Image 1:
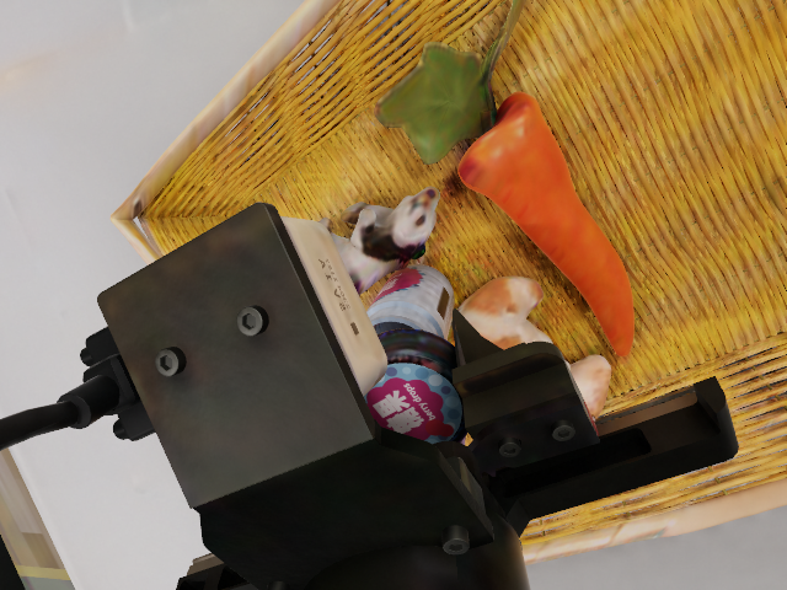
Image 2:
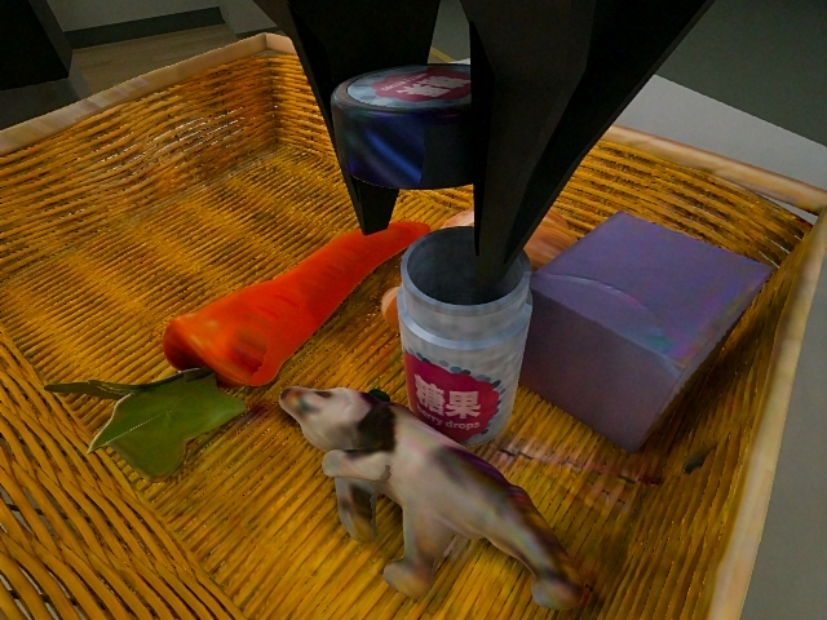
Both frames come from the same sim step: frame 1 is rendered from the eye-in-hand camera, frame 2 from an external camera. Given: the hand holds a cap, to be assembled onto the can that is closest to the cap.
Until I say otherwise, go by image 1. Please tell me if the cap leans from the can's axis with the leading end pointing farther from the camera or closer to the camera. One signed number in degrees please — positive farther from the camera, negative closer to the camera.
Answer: 0.0

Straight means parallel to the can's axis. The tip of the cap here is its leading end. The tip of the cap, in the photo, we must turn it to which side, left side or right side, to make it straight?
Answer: right

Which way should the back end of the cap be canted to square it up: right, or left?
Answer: It should be canted left.

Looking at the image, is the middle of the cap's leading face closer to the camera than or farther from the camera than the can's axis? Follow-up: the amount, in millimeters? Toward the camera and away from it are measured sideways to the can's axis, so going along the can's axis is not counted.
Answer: Closer, 10.1 mm

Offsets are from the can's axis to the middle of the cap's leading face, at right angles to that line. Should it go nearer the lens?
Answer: No
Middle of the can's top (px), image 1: (394, 356)
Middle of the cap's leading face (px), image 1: (408, 384)
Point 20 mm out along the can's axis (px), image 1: (384, 379)
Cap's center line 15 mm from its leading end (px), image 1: (406, 407)
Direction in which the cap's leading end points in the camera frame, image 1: [0.09, -0.39, 0.92]
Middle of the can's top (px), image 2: (465, 264)
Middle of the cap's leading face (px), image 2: (428, 151)
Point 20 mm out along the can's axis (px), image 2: (467, 209)
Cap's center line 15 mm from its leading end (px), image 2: (427, 93)
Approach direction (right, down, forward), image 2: [0.05, 0.70, 0.72]
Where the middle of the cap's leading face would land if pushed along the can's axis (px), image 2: (431, 245)
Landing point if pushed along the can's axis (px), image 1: (421, 346)
